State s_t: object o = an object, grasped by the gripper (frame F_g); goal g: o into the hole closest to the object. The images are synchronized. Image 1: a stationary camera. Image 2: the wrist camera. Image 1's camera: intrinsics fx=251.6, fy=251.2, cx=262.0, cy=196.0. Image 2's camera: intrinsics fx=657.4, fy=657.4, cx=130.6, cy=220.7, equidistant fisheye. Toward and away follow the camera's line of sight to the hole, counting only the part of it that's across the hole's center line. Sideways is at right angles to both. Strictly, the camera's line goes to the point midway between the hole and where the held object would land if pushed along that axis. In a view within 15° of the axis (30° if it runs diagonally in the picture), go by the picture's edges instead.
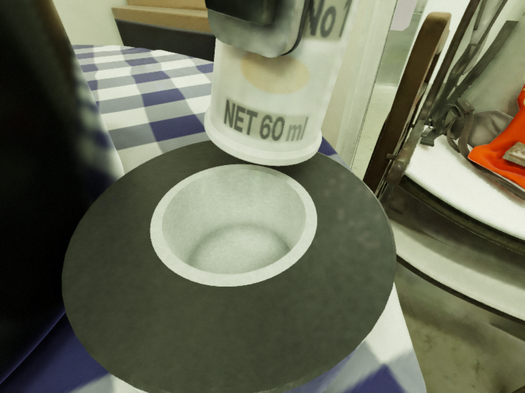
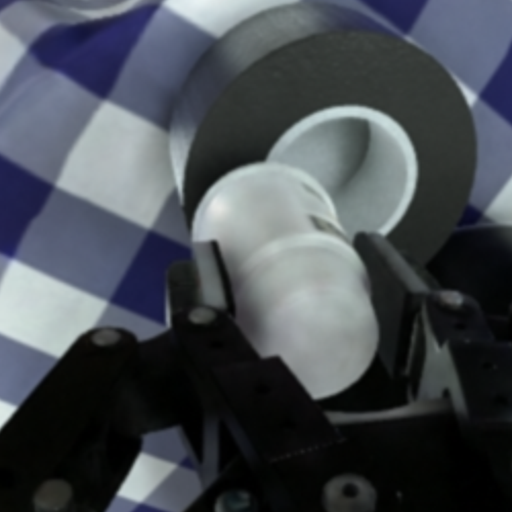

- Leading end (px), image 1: (263, 130)
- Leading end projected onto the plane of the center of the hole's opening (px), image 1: (263, 164)
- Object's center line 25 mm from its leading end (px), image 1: (276, 62)
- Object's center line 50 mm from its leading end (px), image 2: (299, 307)
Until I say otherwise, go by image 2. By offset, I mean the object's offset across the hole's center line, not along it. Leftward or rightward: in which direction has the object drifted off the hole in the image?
Leftward
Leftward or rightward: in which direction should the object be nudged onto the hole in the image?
Rightward
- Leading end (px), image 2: (264, 232)
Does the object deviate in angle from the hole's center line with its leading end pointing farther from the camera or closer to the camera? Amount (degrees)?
Farther, 10°
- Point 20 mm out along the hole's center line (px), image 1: (230, 164)
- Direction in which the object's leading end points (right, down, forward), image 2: [0.02, -0.34, 0.94]
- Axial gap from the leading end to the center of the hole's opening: 16 mm
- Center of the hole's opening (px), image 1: (235, 210)
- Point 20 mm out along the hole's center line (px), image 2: (360, 215)
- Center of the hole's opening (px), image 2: (340, 186)
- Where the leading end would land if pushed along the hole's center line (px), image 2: (254, 207)
